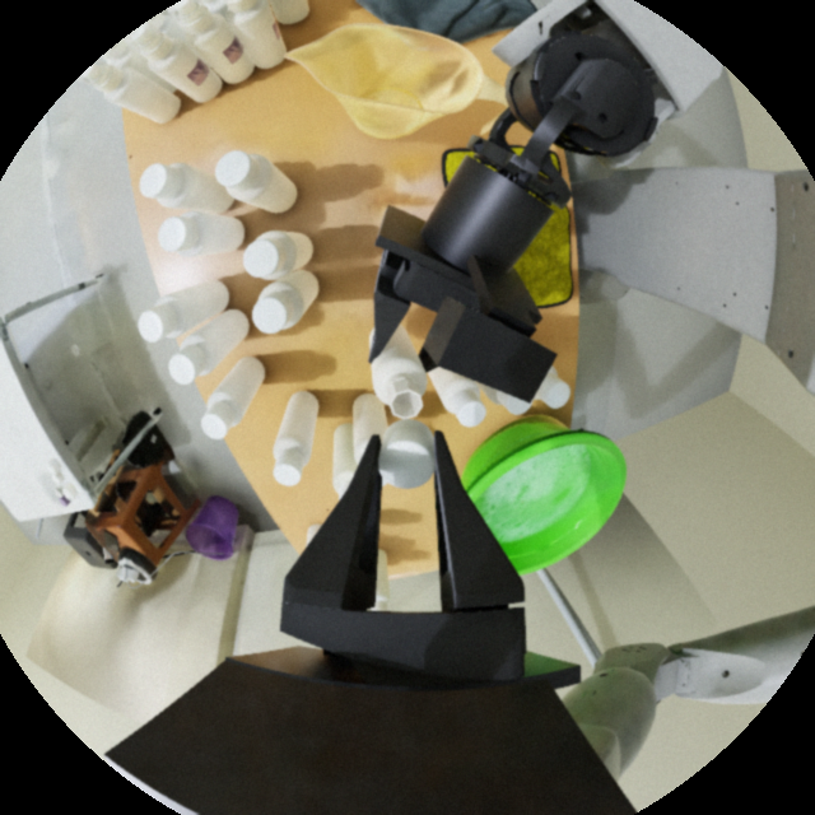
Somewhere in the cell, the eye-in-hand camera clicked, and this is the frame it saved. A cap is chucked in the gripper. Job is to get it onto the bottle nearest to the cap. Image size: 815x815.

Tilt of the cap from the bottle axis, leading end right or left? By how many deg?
8° right

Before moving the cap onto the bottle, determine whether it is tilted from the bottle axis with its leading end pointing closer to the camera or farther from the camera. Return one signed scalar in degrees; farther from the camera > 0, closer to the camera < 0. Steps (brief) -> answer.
Leading end at [408, 442]
20 mm back along its center line: [406, 463]
If it were straight, that would be at [415, 468]
The difference has a component of 6.1 px closer to the camera
At about 1.73 px/mm, that's 6.1 / 1.73 = 3.5 mm
Its rear end leans asin(3.5 / 20) = 10° that way, so its leading end points farther from the camera
=> 10

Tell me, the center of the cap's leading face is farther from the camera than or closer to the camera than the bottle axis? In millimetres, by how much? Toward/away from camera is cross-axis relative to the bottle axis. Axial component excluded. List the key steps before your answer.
Leading end at [408, 442], bottle at [406, 404]
Gap along the axis ≈ 34.7 mm
Pushed straight on, it lands at [399, 407]
Its miss has a component of 0.7 px farther from the camera
Scale that way ≈ 1.49 px/mm
Offset = 0.7 / 1.49 = 0.5 mm
=> 0.5 mm farther
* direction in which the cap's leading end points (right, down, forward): [0.04, -0.37, 0.93]
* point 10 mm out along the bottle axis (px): [409, 413]
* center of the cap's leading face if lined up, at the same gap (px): [416, 439]
